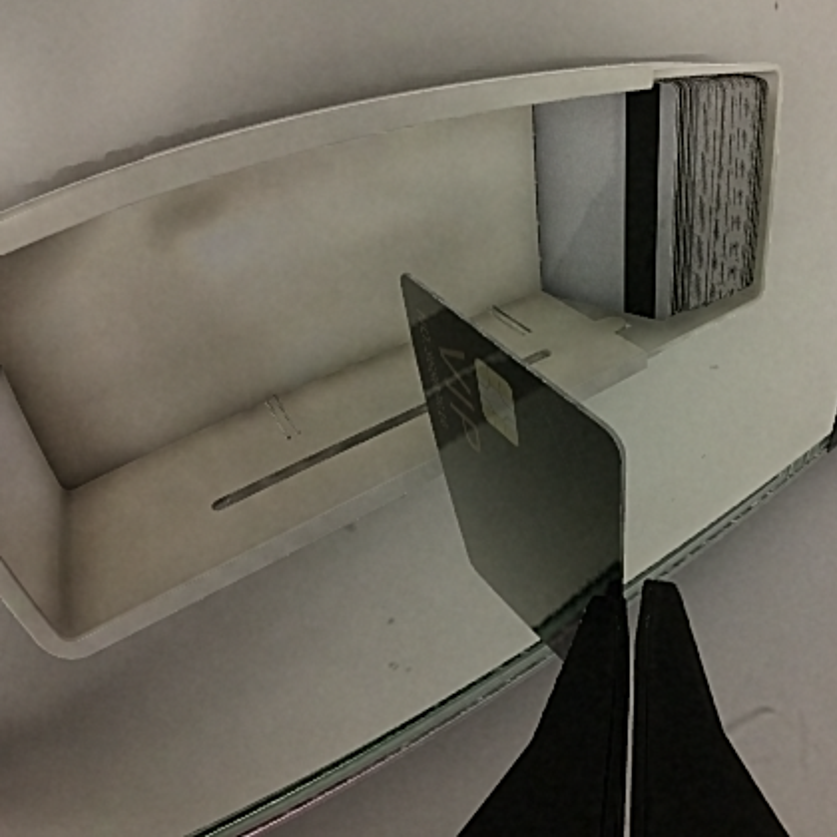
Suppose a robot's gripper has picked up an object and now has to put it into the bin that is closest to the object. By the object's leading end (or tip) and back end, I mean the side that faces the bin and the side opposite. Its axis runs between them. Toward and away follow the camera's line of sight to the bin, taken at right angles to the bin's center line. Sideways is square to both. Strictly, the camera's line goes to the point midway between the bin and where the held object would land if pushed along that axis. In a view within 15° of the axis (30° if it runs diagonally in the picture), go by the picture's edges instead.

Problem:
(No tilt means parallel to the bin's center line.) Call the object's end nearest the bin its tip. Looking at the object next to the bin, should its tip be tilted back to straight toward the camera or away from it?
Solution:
Its tip should be tilted back away from the camera.
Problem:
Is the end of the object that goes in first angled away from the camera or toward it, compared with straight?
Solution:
toward
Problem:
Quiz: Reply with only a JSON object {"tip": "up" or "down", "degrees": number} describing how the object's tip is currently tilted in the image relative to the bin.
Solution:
{"tip": "up", "degrees": 3.0}
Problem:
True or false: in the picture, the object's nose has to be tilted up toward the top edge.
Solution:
False
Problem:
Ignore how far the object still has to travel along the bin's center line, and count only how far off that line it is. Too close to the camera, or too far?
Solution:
Too close.
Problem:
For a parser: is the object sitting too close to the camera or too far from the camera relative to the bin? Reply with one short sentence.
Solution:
It is too close to the camera.
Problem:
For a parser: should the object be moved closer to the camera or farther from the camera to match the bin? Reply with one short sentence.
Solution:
It should be moved farther from the camera.
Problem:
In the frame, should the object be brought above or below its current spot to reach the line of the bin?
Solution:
Above
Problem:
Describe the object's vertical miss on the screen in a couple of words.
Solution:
Too far down
